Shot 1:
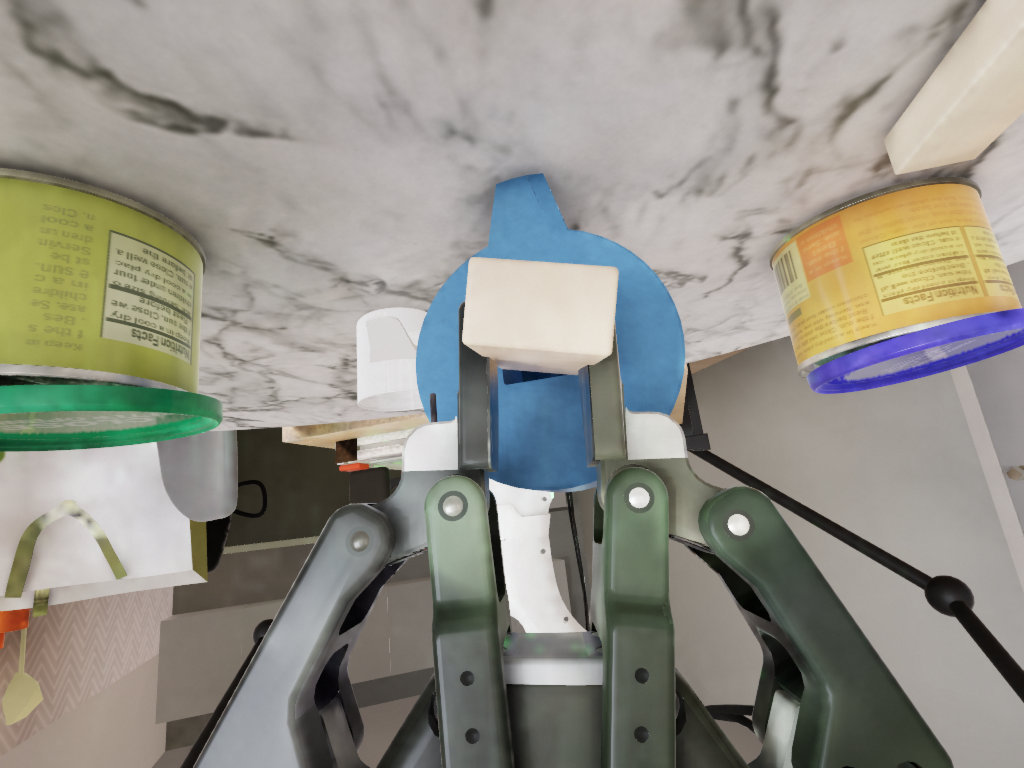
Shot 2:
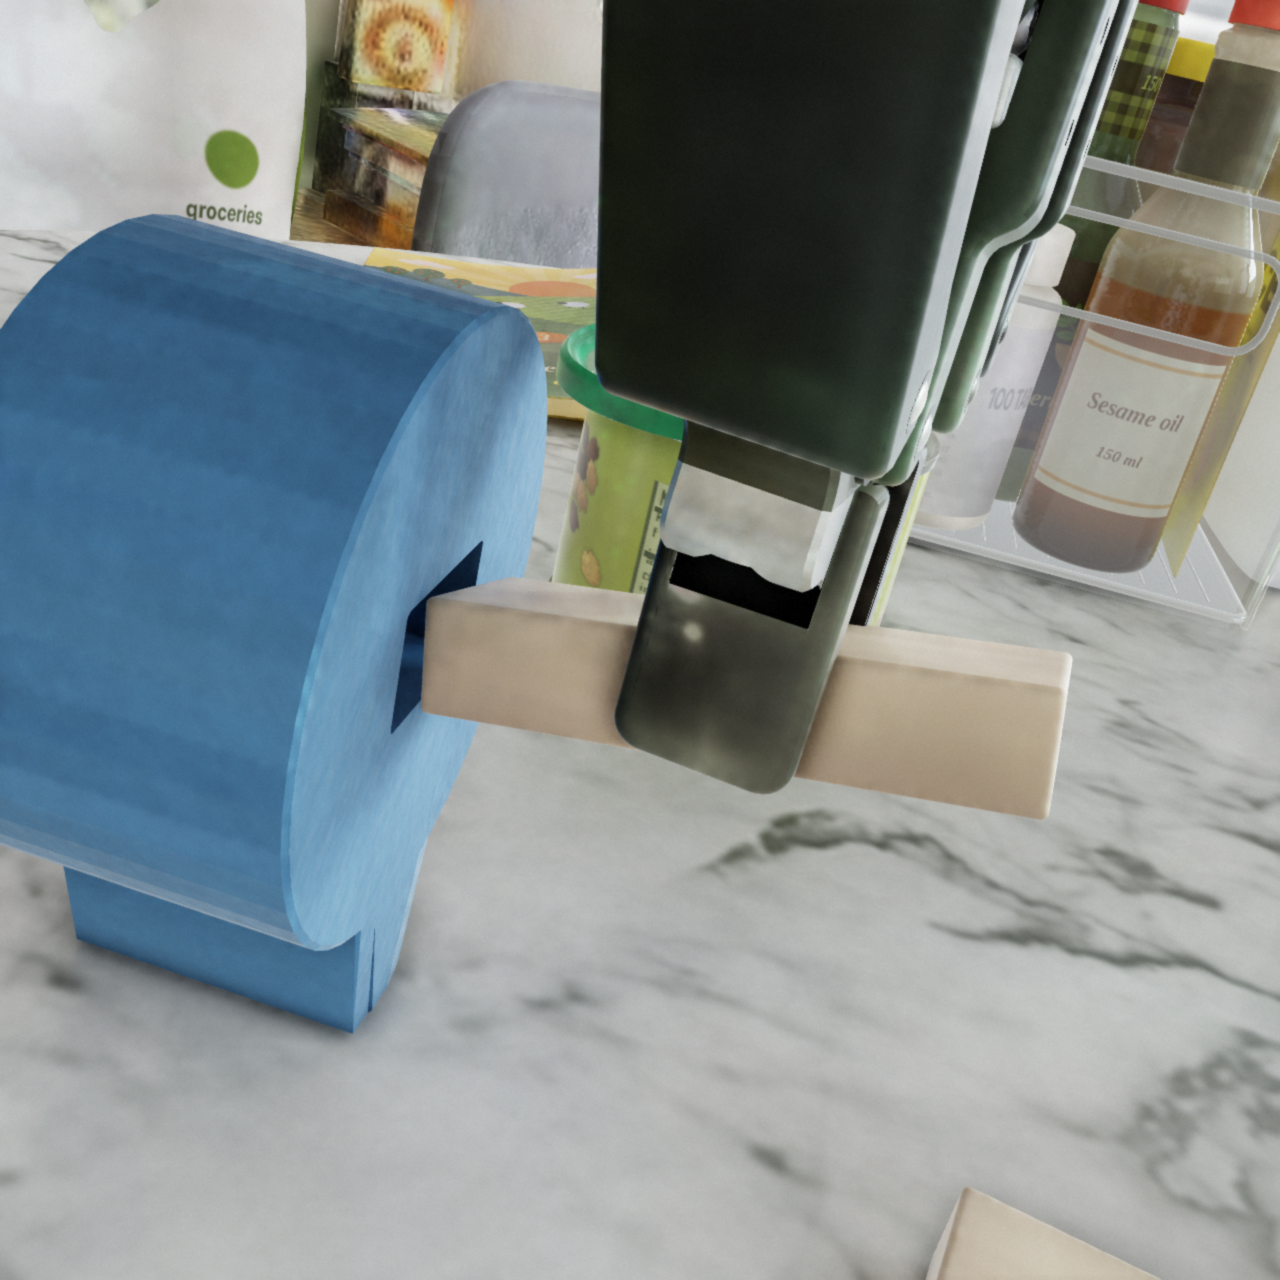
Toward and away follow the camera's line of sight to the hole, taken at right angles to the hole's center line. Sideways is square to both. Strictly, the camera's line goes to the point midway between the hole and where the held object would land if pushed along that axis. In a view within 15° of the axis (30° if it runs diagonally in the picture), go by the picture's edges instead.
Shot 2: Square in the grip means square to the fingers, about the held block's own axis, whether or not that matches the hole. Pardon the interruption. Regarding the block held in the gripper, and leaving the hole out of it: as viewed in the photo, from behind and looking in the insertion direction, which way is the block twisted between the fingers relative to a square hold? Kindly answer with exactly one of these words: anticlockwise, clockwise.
clockwise

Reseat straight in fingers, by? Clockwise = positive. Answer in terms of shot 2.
-7°

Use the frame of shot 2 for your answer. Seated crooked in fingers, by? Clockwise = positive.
+7°

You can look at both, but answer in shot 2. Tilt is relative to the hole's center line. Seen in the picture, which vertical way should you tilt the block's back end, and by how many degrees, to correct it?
Down, 7°

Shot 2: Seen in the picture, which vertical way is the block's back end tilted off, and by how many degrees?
Up, 7°

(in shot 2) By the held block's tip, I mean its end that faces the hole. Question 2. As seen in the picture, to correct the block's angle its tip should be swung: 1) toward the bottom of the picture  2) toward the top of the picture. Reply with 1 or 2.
2

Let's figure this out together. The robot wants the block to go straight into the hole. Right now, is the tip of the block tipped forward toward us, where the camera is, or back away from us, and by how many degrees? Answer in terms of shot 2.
Back away from us, 12 degrees.

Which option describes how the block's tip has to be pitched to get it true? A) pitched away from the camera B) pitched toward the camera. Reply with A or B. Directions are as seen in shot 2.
B

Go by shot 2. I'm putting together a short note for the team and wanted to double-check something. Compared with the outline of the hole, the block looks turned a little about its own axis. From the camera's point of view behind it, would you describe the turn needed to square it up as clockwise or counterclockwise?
Counterclockwise

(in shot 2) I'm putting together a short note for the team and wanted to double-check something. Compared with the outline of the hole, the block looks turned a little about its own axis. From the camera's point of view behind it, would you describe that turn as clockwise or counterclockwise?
Clockwise

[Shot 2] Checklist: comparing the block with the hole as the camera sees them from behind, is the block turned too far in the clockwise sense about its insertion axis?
Yes
